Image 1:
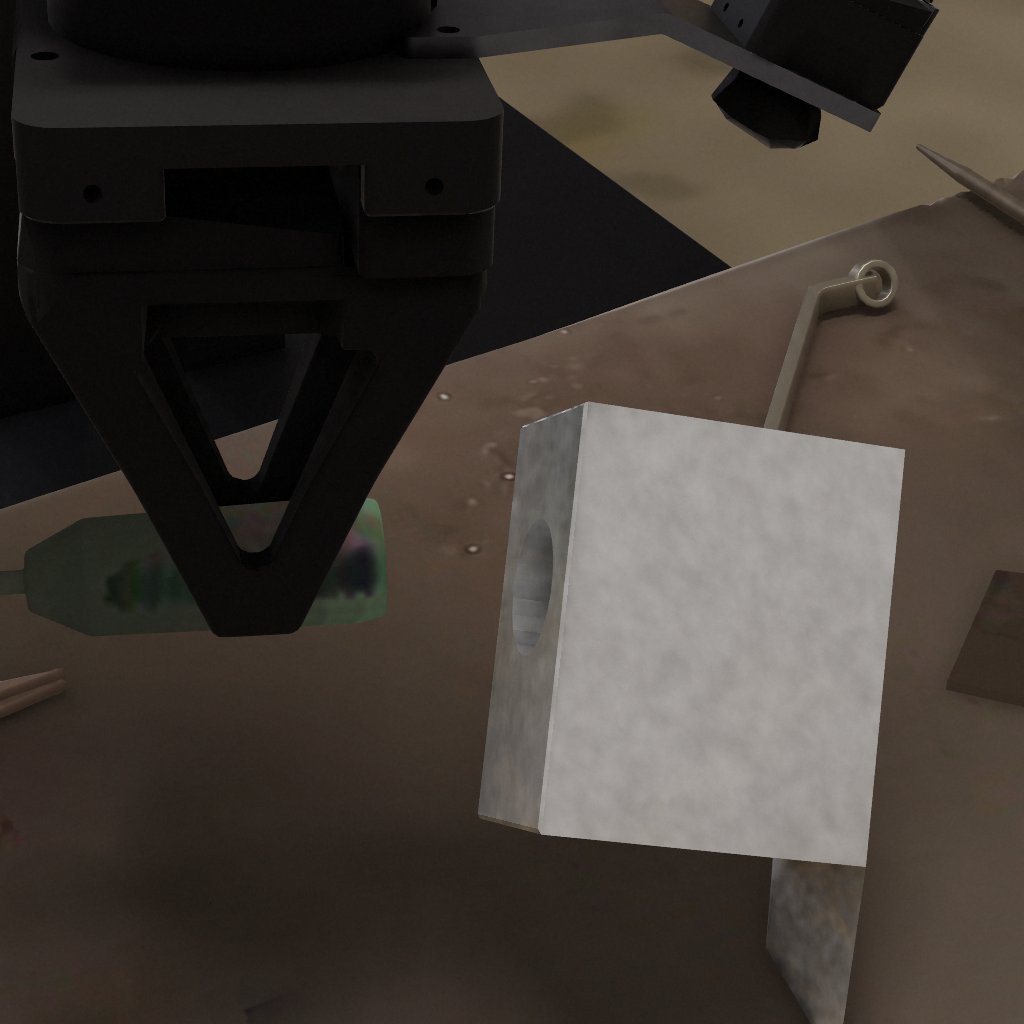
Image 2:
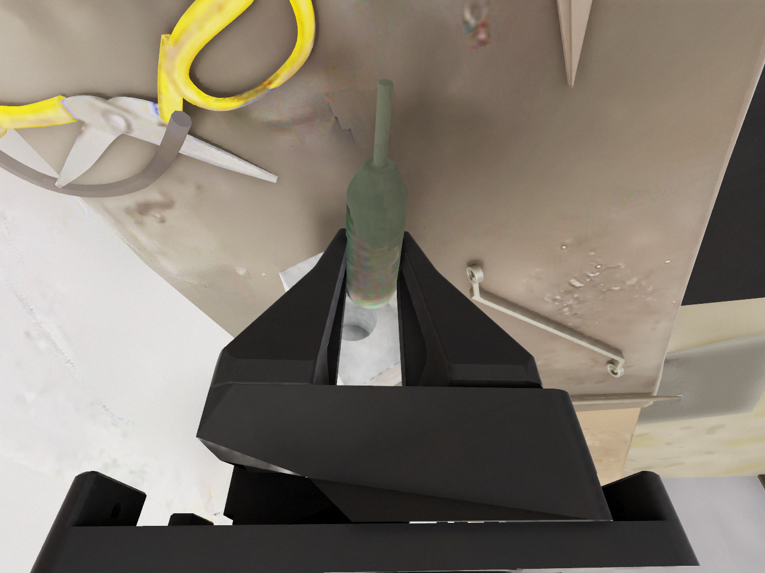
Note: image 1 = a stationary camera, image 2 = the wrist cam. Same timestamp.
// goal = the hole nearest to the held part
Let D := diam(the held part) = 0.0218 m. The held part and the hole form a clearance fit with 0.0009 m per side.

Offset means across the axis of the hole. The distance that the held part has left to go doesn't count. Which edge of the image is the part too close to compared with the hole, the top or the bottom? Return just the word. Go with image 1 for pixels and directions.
top
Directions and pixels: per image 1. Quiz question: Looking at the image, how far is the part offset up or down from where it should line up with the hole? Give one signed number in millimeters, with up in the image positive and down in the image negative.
+1.6 mm
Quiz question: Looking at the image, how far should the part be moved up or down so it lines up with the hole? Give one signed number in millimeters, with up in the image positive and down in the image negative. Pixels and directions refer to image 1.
-1.6 mm
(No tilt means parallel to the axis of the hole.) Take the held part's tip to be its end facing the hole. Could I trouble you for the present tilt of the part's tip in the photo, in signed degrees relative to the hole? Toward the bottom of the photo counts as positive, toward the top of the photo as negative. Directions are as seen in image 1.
-11°
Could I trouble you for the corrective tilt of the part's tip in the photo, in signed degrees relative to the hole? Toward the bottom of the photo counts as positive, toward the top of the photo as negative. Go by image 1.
+11°
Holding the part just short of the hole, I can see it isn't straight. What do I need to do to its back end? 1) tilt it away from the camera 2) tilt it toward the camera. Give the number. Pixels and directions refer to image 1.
2
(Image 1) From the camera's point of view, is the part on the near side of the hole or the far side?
The far side.
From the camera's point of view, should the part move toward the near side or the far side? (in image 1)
Toward the near side.
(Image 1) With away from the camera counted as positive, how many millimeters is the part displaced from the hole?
7.5 mm
